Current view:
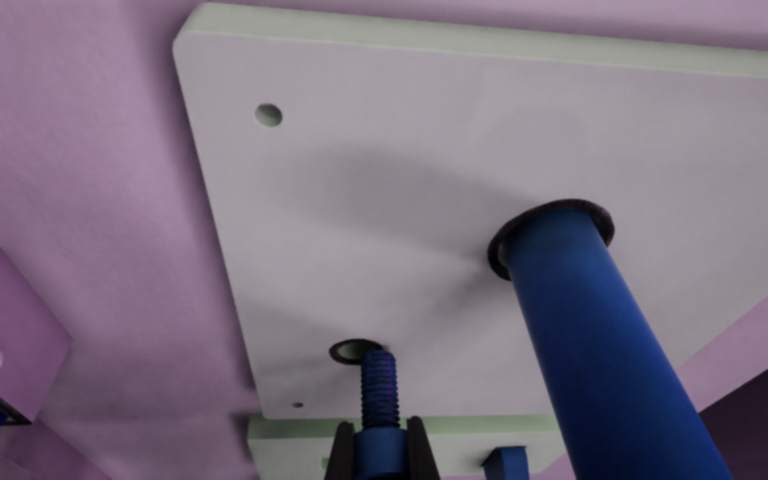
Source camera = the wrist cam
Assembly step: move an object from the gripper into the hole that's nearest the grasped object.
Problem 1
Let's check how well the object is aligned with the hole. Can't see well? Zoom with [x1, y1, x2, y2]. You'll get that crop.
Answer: [250, 250, 480, 480]
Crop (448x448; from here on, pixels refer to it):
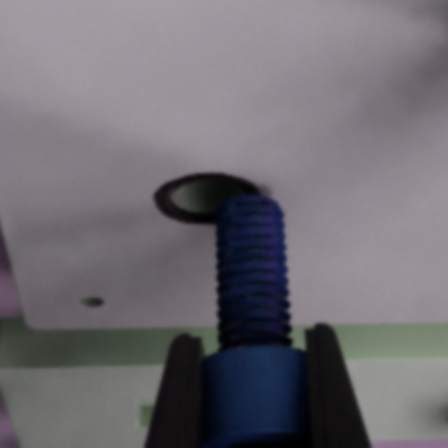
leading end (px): (249, 210)
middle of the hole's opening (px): (208, 200)
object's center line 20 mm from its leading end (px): (257, 394)
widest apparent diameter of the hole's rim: 76 px
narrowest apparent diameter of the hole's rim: 38 px
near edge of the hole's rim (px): (206, 180)
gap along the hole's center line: 2 mm
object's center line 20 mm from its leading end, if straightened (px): (259, 390)
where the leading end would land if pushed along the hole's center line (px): (248, 196)

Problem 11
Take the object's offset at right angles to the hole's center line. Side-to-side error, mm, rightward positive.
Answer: 5 mm

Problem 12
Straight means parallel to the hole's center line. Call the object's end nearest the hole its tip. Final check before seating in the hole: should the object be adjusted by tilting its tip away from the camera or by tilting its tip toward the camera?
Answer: It should be adjusted by tilting its tip 3° away from the camera.
